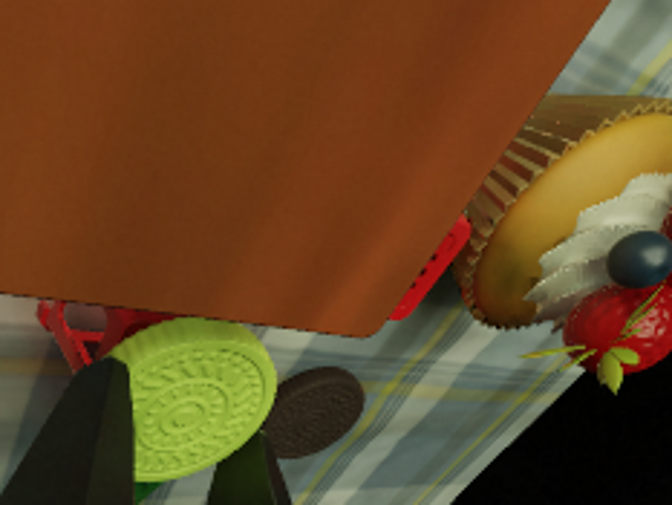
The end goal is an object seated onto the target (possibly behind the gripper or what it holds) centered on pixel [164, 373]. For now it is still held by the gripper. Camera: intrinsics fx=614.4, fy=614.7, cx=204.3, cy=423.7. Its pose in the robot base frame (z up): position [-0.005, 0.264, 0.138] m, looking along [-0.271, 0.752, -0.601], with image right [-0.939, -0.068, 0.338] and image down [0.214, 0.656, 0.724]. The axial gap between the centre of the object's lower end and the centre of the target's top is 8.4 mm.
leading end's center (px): (173, 394)
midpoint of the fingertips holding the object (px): (175, 401)
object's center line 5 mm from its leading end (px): (180, 410)
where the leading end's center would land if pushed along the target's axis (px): (162, 368)
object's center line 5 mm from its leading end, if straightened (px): (180, 410)
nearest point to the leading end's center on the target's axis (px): (176, 398)

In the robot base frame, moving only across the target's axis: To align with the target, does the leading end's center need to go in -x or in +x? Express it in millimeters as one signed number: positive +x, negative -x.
-1

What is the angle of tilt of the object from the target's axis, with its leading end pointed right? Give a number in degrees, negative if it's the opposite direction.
-1

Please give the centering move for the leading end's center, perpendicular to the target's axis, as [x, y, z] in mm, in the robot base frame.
[-0.7, 1.6, 0.0]

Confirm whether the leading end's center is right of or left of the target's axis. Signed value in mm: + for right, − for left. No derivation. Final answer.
0

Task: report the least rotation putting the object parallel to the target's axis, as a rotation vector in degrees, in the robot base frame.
[0, 1, 0]

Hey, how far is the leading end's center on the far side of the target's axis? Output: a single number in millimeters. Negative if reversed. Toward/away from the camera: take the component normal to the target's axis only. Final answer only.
-2

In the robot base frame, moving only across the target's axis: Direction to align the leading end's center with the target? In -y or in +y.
+y

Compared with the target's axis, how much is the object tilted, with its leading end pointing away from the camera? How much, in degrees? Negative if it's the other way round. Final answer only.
-1

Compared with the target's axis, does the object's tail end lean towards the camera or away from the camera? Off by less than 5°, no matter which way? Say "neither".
neither
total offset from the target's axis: 2 mm
